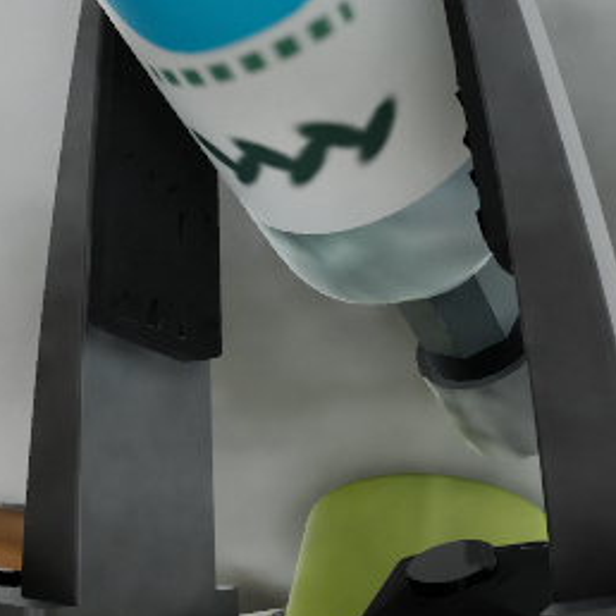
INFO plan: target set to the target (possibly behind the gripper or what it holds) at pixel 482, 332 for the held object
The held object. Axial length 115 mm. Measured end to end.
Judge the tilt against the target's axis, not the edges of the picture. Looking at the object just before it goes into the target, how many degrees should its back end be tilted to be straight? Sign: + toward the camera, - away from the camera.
-8.4°
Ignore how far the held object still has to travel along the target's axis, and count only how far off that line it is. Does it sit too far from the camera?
Yes.
